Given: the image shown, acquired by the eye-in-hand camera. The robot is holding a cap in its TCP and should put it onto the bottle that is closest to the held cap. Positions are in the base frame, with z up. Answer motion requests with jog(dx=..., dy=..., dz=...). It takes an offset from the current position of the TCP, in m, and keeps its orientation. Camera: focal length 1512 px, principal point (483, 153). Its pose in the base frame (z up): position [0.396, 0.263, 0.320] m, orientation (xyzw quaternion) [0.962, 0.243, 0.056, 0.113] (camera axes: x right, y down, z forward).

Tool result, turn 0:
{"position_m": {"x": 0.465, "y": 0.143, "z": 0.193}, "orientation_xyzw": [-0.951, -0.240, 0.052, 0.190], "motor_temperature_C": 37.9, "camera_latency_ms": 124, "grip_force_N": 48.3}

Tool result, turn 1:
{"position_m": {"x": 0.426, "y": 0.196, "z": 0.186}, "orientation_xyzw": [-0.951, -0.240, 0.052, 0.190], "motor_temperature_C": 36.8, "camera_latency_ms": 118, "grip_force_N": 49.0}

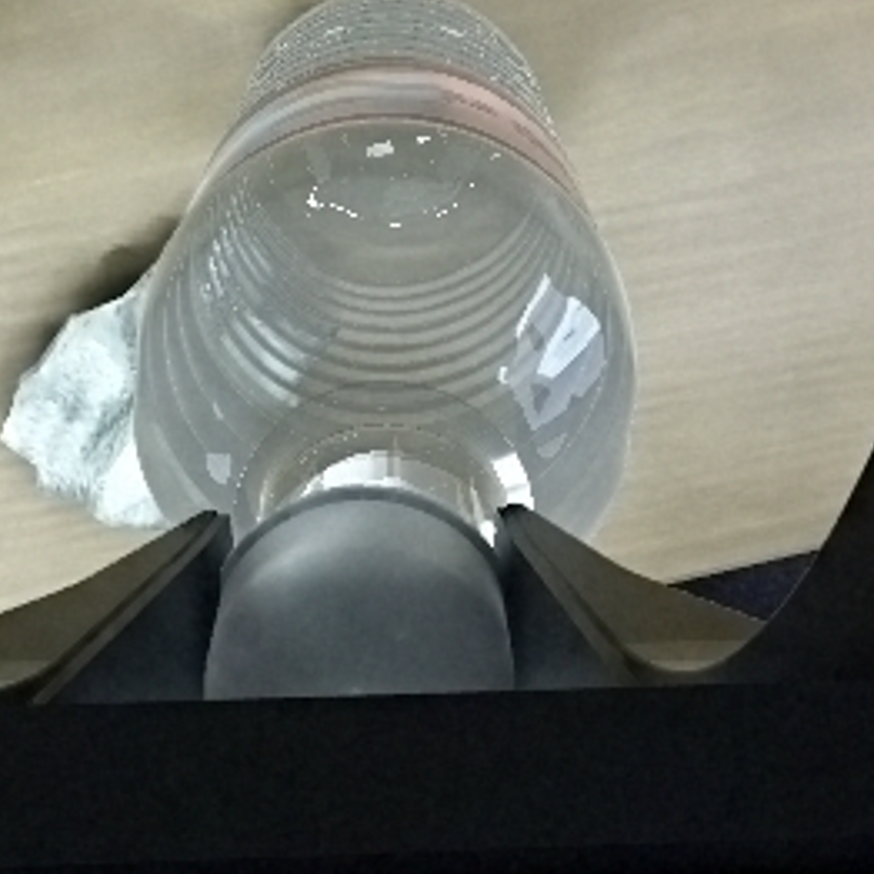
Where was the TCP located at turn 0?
{"x": 0.465, "y": 0.143, "z": 0.193}

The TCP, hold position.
jog(dx=0.000, dy=0.000, dz=0.000)

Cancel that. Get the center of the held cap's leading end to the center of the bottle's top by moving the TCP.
jog(dx=0.000, dy=0.003, dz=-0.005)
